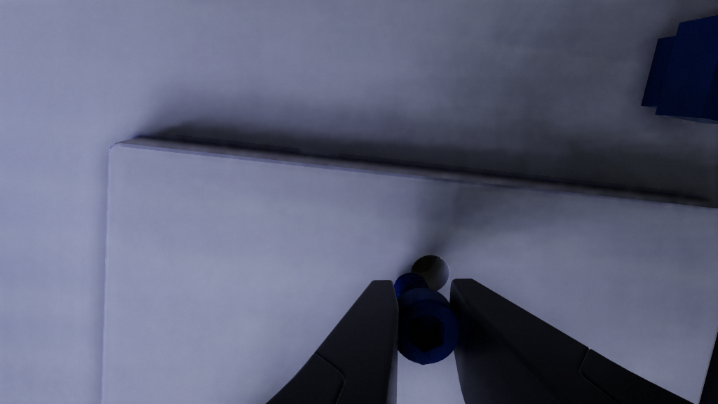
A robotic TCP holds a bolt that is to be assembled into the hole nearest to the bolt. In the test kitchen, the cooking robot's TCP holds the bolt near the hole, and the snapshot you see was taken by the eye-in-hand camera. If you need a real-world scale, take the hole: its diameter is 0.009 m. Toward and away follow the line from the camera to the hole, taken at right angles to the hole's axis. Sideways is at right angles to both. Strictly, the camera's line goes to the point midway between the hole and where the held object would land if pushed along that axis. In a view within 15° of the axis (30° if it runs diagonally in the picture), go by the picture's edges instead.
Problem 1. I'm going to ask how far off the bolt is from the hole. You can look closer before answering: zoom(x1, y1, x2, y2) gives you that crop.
zoom(350, 230, 500, 380)
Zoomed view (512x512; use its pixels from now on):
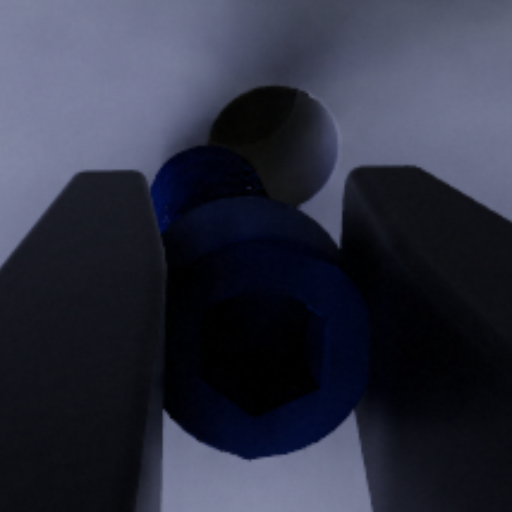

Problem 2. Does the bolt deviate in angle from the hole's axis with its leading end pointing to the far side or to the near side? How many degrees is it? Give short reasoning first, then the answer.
Leading end at (205, 199)
20 mm back along its center line: (241, 296)
If it were straight, that would be at (256, 320)
The difference has a component of 27.6 px to the near side
At about 15.85 px/mm, that's 27.6 / 15.85 = 1.7 mm
Its rear end leans asin(1.7 / 20) = 5° that way, so its leading end points to the far side
Answer: far side, 5 degrees

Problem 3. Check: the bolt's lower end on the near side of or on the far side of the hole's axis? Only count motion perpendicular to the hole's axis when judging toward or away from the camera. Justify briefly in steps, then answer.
Leading end at (205, 199), hole at (273, 149)
Gap along the axis ≈ 0.6 mm
Pushed straight in, it lands at (203, 196)
Its miss has a component of 11.8 px to the far side
Scale that way ≈ 13.56 px/mm
Offset = 11.8 / 13.56 = 0.9 mm
Answer: far side

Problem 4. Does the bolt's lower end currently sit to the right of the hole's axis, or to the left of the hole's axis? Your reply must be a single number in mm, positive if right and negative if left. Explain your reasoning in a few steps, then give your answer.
Leading end at (205, 199), hole at (273, 149)
Gap along the axis ≈ 0.6 mm
Pushed straight in, it lands at (203, 196)
Its miss has a component of 83.2 px left
Scale that way ≈ 14.4 px/mm
Offset = 83.2 / 14.4 = 5.8 mm
Answer: -5.8
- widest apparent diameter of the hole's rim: 130 px
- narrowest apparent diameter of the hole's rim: 122 px
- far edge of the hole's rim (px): (300, 204)
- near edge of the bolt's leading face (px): (179, 148)
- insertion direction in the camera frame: [-0.06, -0.20, 0.98]
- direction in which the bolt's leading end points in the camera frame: [-0.01, -0.12, 0.99]
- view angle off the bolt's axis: 17 degrees
